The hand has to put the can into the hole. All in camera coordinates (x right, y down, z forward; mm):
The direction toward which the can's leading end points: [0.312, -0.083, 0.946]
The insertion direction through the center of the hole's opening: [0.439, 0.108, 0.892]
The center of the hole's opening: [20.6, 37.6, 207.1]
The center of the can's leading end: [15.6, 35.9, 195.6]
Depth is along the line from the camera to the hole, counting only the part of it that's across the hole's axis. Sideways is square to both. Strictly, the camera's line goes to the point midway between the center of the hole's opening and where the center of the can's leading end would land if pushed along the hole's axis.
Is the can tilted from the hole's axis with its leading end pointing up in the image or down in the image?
up
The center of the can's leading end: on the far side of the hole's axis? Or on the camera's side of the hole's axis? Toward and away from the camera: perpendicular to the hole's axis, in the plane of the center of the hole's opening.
camera's side
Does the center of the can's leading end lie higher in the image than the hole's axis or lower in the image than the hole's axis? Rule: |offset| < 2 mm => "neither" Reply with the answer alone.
neither
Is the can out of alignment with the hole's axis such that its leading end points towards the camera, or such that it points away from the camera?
away
